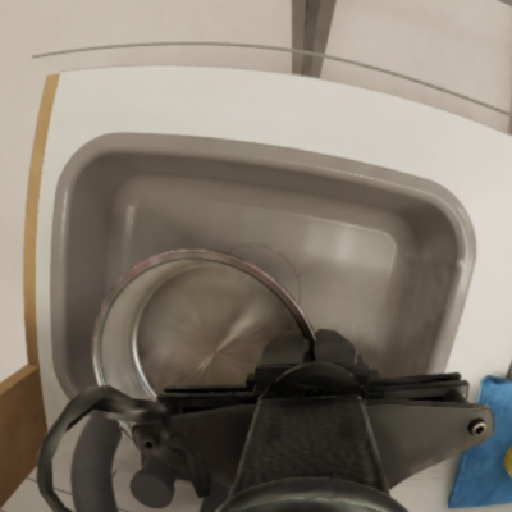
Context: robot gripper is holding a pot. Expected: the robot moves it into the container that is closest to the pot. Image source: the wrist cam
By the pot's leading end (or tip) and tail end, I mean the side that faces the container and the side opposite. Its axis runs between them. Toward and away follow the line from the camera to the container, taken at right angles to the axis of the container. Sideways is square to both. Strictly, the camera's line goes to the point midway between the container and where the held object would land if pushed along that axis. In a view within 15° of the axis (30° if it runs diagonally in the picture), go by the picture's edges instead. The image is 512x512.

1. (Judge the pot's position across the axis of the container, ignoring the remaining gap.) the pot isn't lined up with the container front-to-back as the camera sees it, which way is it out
back, away from the camera

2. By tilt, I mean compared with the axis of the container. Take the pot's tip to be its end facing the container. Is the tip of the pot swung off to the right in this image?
Yes.

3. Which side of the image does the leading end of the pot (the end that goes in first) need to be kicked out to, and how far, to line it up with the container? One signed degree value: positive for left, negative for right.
4.6°

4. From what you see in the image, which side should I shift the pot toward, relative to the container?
The right

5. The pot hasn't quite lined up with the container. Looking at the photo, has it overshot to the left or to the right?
It has overshot to the left.

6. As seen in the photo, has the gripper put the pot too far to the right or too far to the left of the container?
It has put it too far to the left.
